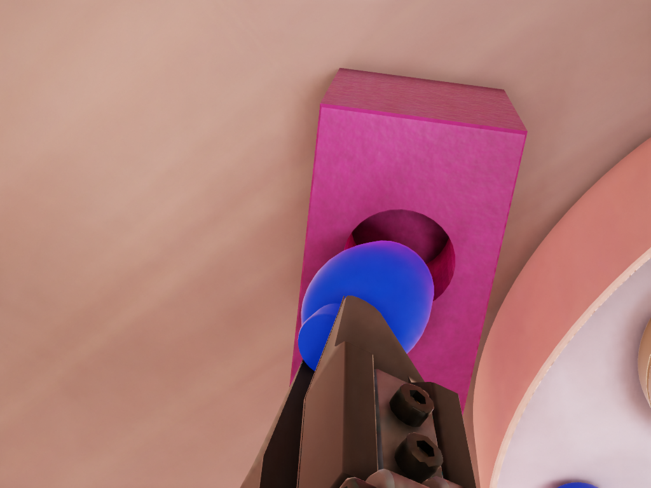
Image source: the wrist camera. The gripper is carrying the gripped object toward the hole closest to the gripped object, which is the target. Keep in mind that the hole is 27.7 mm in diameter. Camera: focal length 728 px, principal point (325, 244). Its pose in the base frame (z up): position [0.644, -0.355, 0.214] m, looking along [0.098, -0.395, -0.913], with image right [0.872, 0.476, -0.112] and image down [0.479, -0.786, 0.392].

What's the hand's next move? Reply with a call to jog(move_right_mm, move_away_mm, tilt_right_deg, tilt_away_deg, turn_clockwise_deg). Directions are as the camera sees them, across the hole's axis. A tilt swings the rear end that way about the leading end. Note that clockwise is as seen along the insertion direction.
jog(2.1, -4.2, 15, 8, 0)

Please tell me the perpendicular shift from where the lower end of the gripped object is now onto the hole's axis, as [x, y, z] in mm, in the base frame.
[-0.1, 4.7, 0.0]

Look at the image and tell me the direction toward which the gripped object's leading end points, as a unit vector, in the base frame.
[0.29, 0.01, -0.96]

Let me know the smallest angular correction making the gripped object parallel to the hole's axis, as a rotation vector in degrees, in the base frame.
[-1, 17, 0]
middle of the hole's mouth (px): (398, 261)
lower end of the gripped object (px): (388, 285)
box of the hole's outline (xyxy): [342, 209, 455, 311]
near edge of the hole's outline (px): (402, 209)
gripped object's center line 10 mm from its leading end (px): (376, 298)
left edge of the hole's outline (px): (342, 258)
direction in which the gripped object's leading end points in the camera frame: [0.37, -0.24, 0.90]
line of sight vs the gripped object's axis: 24°
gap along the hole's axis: 5.0 mm
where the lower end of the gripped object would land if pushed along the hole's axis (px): (389, 276)
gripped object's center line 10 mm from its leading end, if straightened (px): (387, 304)
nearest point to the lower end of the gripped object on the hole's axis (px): (398, 270)
